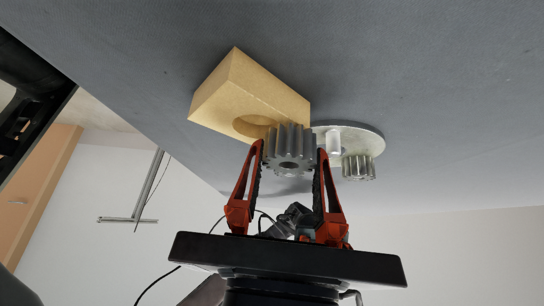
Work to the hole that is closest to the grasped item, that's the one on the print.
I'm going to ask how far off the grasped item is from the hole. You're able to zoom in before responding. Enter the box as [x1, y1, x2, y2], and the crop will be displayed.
[200, 60, 400, 260]
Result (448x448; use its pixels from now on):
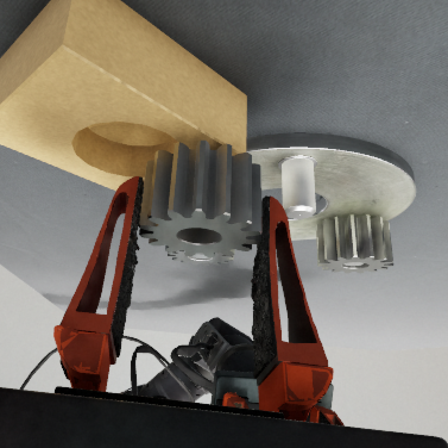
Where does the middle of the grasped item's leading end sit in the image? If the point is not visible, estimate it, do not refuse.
(203, 173)
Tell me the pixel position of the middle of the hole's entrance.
(128, 152)
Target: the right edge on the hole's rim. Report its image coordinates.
(185, 157)
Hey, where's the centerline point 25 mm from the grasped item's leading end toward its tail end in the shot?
(199, 236)
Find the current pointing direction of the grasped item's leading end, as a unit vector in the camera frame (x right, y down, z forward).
[0.09, -0.90, 0.43]
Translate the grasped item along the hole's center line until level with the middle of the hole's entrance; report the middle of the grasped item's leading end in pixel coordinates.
(204, 156)
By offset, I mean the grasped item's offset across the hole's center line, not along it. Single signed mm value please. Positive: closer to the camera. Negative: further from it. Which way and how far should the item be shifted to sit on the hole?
-3
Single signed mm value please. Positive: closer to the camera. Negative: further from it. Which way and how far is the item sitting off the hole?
3
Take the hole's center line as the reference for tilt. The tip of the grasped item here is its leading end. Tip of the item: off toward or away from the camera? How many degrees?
Away, 4°
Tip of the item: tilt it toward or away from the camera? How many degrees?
Toward, 4°
